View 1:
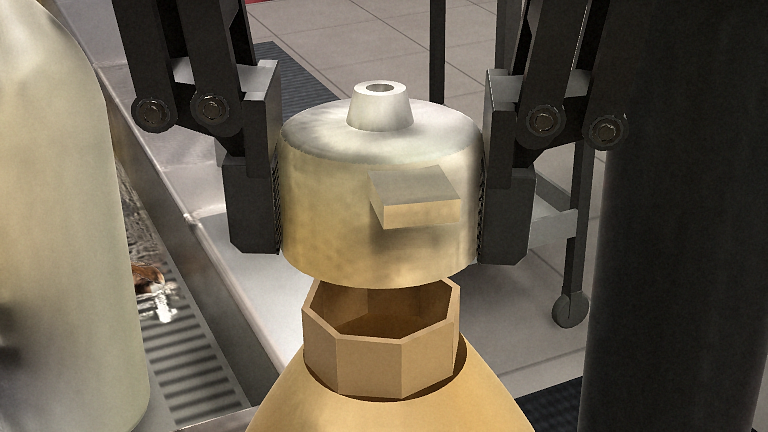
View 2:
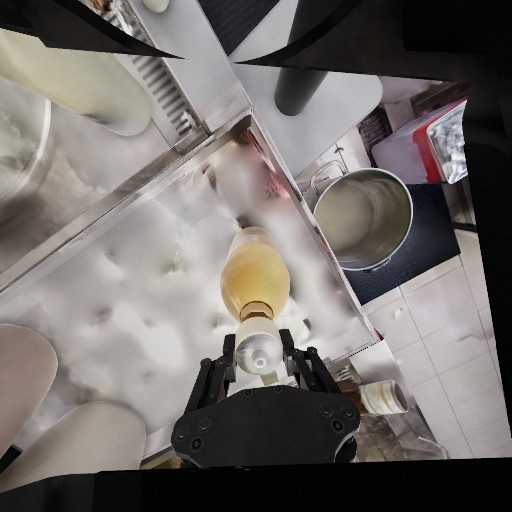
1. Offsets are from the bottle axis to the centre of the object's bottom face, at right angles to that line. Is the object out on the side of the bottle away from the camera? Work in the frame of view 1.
No
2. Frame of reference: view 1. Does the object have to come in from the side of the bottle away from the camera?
No
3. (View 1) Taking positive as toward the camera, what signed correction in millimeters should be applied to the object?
-1.9 mm
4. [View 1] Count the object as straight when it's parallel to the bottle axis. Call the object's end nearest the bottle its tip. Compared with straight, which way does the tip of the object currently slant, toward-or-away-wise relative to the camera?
Toward the camera
